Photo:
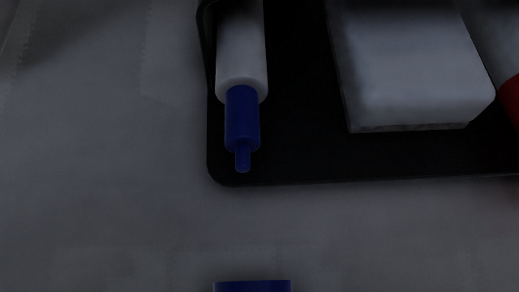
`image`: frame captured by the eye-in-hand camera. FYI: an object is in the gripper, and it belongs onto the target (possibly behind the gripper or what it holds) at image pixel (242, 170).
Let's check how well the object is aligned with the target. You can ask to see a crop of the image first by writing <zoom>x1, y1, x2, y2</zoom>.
<zoom>140, 62, 370, 292</zoom>
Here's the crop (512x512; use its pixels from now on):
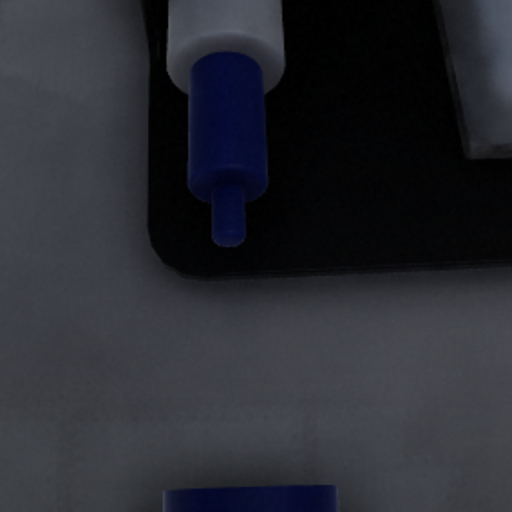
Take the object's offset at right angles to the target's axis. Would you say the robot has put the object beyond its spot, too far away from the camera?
No
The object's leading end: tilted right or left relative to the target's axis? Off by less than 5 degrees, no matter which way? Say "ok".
ok
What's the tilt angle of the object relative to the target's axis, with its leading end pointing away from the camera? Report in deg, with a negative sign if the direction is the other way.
-6.0
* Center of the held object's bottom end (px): [250, 488]
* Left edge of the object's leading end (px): [163, 491]
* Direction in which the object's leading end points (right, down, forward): [-0.03, -0.92, 0.38]
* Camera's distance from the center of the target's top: 10.1 cm
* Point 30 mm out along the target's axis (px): [237, 485]
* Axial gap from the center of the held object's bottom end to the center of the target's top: 3.07 cm
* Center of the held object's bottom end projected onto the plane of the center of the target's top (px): [240, 234]
